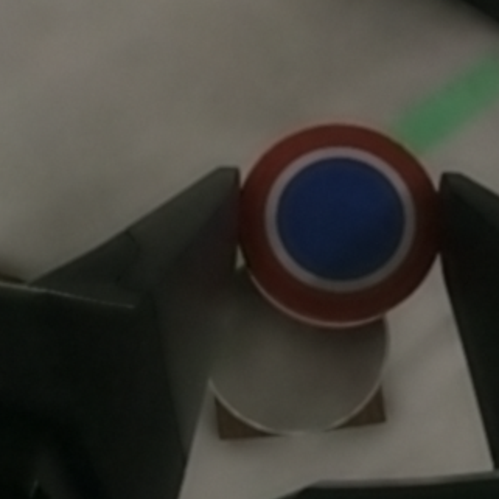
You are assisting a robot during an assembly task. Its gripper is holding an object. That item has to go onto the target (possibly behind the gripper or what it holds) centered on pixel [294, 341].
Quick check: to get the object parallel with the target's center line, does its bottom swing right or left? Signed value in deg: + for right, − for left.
0

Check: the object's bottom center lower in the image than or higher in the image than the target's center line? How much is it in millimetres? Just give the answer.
23.0 mm higher

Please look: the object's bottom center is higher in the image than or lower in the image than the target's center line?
higher

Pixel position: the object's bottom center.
(335, 233)

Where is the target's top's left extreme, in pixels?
(197, 338)

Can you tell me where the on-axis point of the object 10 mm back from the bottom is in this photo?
(339, 221)

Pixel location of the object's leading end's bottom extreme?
(337, 327)

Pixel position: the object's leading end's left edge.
(240, 232)

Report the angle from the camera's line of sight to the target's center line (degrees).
3

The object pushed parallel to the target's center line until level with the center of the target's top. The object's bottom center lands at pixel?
(335, 235)

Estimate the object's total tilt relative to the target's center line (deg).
0
